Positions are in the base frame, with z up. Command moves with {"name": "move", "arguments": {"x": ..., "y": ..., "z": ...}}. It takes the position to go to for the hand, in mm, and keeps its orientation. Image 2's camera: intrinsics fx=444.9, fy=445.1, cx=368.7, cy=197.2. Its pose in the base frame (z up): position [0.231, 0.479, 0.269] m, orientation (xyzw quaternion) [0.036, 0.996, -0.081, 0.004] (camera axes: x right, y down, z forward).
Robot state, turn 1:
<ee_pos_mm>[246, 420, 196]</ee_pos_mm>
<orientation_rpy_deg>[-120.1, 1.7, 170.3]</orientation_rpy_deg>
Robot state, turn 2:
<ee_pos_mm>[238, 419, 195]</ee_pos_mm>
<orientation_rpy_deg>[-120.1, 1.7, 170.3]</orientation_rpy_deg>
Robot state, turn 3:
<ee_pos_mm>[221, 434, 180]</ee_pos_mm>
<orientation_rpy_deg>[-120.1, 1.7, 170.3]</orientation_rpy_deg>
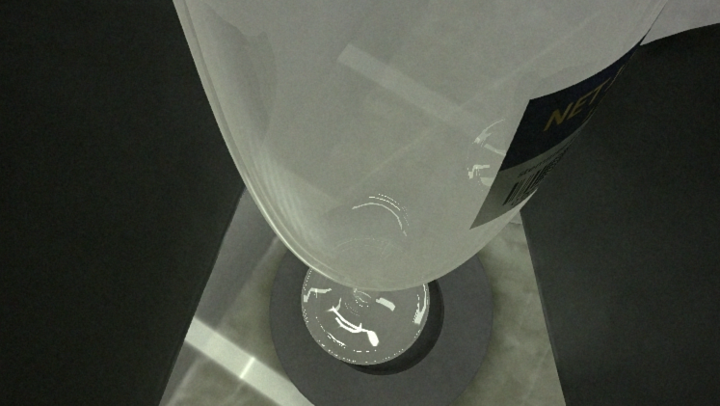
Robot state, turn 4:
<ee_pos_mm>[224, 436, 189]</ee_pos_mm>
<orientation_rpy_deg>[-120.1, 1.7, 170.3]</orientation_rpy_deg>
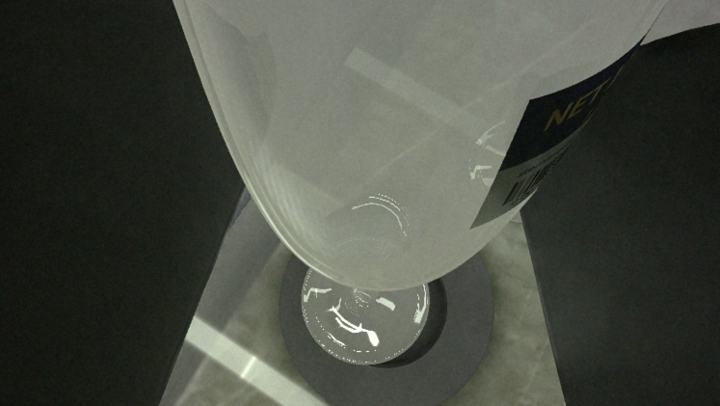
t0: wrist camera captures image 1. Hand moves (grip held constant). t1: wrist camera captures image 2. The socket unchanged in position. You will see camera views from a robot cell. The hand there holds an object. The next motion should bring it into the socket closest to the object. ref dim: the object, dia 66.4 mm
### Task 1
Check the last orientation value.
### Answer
[-120.1, 1.7, 170.3]

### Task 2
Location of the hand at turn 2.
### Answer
[238, 419, 195]

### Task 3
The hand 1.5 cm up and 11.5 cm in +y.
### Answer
{"name": "move", "arguments": {"x": 224, "y": 551, "z": 204}}
